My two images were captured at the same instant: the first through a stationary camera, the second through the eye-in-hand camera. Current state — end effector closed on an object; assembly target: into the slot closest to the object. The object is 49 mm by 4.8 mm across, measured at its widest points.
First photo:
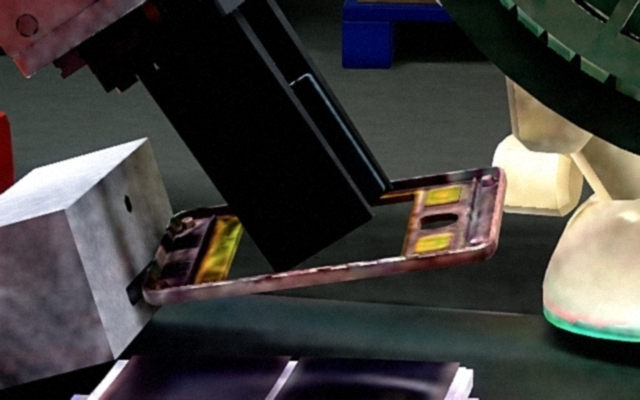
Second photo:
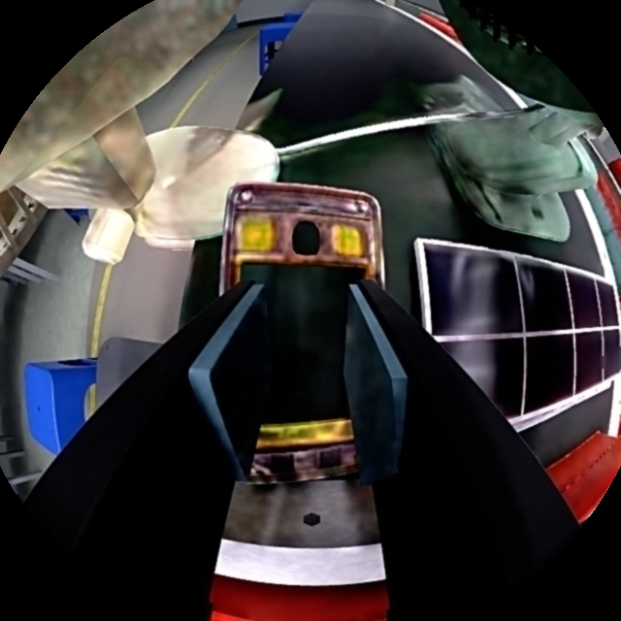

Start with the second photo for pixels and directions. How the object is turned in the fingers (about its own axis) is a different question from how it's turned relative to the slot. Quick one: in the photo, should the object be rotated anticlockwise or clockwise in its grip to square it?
It should be rotated clockwise in its grip.
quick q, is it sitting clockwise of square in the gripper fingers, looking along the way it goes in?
no
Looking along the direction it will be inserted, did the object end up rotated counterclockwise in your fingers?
Yes
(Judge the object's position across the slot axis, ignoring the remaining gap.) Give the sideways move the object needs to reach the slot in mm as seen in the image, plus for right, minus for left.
+2 mm
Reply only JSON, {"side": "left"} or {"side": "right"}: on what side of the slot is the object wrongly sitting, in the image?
{"side": "left"}
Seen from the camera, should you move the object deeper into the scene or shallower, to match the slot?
Deeper
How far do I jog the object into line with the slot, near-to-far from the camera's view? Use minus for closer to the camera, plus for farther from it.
+3 mm
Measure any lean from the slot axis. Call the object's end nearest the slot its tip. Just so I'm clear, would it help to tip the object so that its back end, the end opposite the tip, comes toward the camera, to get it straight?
Yes
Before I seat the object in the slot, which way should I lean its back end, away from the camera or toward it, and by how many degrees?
Toward the camera, by 6.9 degrees.
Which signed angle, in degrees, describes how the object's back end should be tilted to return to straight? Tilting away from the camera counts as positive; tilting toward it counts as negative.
-6.9°
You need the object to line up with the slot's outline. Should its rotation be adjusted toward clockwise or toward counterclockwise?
It should be adjusted toward clockwise.
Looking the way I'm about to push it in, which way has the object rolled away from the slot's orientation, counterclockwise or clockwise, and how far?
Counterclockwise, 13.1°.
